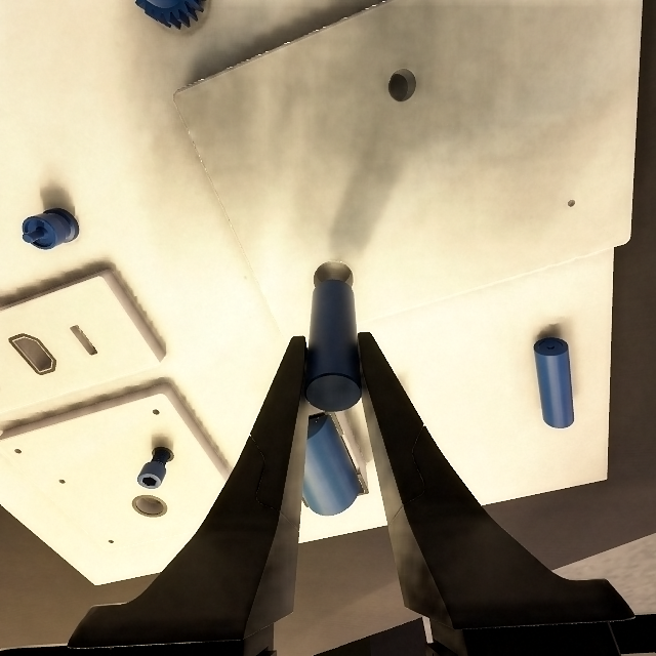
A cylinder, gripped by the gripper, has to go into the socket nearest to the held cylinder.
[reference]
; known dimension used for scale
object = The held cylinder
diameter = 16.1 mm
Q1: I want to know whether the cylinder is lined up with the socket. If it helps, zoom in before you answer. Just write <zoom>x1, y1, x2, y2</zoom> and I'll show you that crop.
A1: <zoom>190, 190, 420, 420</zoom>
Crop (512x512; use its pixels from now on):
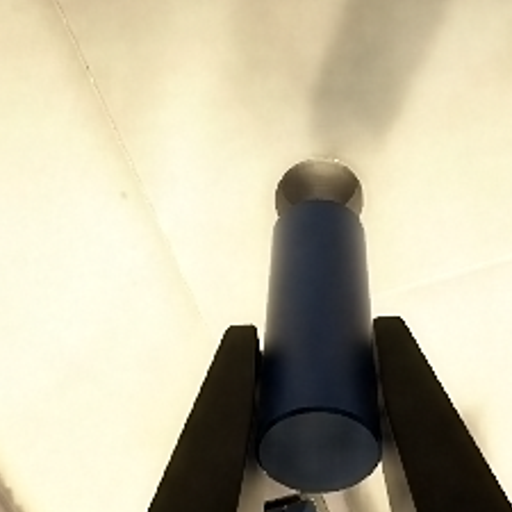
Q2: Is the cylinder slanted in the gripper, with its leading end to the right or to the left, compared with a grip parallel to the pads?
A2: Right
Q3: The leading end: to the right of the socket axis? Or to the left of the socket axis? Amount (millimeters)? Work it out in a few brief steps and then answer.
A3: Leading end at [318, 238], socket at [319, 200]
Gap along the axis ≈ 17.6 mm
Pushed straight in, it lands at [317, 200]
Its miss has a component of 1.9 px to the left
Scale that way ≈ 5.24 px/mm
Offset = 1.9 / 5.24 = 0.4 mm
Answer: 0.4 mm left
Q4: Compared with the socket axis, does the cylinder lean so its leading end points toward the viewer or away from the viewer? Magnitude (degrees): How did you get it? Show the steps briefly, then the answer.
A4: If it were straight, the cylinder would be seen about 24° from end-on
It's seen about 34° from end-on
Its back end leans 34 - 24 = 10° away from the viewer, so its leading end points toward the viewer
Answer: 10° toward
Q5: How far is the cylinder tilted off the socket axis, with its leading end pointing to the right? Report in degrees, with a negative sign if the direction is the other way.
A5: 1
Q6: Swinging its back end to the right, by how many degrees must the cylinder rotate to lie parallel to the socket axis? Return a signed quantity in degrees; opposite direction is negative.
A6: 1
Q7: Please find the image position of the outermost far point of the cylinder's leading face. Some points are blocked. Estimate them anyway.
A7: [320, 275]
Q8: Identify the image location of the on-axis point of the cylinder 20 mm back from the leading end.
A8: [318, 310]
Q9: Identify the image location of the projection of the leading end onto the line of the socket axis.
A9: [320, 238]
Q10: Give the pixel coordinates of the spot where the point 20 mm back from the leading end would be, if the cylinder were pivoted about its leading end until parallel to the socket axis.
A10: [320, 292]
